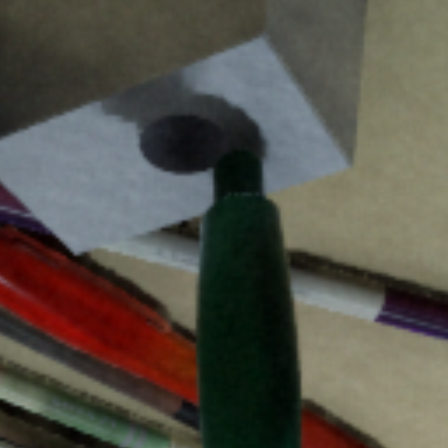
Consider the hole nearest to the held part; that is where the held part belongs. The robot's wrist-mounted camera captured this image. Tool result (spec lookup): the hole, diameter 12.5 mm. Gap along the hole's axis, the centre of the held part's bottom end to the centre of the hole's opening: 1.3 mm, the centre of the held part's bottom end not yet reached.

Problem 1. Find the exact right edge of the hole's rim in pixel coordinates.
[227, 147]

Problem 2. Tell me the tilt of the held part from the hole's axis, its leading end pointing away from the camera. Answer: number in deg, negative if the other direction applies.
+5

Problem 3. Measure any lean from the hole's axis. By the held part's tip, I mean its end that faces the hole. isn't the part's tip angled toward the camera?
no

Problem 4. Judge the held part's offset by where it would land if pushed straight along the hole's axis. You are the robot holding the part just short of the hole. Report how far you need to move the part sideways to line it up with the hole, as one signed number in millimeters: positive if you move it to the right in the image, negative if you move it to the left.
-7.9 mm

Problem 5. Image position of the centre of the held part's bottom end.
[237, 162]

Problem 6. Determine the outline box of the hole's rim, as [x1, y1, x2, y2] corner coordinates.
[138, 114, 227, 174]

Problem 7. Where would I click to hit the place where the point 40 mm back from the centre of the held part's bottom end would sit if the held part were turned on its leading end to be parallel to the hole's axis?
[212, 427]

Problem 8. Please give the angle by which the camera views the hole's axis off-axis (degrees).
53 degrees

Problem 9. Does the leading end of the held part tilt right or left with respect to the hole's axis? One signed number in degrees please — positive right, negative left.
-7

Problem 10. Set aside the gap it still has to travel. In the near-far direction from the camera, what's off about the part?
It's too far from the camera.

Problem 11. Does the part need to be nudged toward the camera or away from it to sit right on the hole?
Toward it

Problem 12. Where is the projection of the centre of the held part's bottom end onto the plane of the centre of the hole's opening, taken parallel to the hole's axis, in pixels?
[238, 154]
